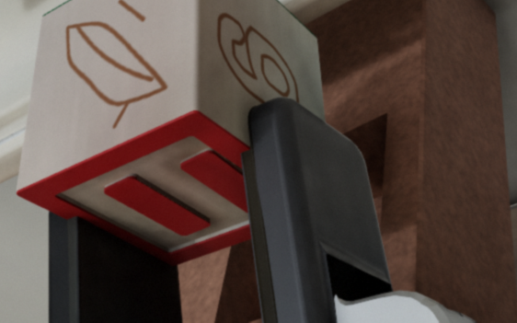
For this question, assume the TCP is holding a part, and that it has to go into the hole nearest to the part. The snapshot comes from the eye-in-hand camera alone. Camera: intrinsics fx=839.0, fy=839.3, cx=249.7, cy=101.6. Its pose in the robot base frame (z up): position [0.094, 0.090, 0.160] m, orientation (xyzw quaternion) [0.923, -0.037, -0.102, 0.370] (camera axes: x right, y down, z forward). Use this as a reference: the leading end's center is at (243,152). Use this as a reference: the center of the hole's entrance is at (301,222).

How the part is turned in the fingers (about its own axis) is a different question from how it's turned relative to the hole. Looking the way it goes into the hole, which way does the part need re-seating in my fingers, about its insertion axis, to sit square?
Counterclockwise
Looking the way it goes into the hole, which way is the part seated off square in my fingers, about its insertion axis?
Clockwise
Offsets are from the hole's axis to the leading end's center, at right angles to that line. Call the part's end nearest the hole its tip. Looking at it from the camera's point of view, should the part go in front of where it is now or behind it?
behind
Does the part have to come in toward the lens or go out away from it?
out
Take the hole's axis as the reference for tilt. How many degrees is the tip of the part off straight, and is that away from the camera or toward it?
16.1°, away from the camera
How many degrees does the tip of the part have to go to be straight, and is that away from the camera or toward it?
16.1°, toward the camera
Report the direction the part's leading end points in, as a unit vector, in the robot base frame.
[0.43, -0.87, -0.26]
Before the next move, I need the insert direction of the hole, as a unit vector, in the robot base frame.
[0.56, -0.83, 0.00]
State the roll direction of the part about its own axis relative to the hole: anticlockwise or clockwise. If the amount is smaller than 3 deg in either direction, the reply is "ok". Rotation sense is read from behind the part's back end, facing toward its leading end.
ok
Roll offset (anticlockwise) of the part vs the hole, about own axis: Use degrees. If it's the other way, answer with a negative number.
1.9
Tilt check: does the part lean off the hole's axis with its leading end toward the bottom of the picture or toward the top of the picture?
up
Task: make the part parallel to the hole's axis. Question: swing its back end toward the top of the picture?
yes
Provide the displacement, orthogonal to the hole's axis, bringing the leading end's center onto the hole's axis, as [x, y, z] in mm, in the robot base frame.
[-6.8, -4.6, -5.2]
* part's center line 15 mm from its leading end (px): (180,108)
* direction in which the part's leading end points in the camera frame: [0.59, 0.45, 0.67]
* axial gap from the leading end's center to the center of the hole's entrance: 22 mm
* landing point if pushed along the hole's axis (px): (335,230)
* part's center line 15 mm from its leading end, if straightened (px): (174,92)
